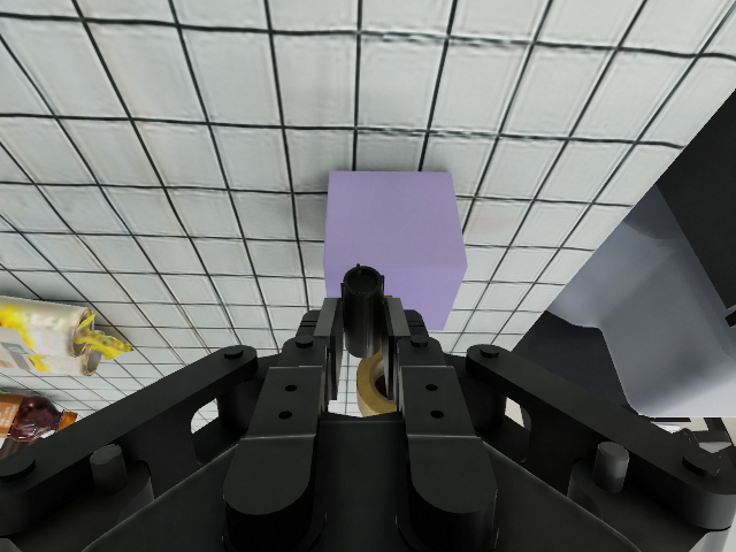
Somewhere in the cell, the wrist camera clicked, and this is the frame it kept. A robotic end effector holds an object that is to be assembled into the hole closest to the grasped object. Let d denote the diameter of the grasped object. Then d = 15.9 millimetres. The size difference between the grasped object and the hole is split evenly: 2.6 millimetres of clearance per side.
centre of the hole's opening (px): (396, 377)
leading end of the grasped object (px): (363, 341)
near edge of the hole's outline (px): (394, 400)
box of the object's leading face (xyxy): [344, 325, 381, 358]
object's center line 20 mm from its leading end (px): (362, 315)
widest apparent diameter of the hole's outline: 46 px
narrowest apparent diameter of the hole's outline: 43 px
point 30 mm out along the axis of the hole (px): (401, 351)
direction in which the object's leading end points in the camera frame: [-0.01, 0.63, 0.78]
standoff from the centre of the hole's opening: 25.5 mm
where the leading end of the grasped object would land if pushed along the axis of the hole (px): (363, 364)
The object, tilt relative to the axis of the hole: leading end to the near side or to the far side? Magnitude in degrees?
near side, 5°
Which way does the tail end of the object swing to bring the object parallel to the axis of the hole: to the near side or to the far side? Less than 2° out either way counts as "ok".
near side
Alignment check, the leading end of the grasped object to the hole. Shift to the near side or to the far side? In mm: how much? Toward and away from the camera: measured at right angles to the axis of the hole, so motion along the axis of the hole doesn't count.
near side, 4.6 mm
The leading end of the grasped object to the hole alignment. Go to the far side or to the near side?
near side
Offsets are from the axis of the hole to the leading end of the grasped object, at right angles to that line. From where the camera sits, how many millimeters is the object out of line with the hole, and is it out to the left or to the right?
16.0 mm, to the left
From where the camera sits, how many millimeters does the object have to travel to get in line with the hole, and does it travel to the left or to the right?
16.0 mm, to the right
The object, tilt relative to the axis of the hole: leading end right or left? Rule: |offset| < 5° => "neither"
neither
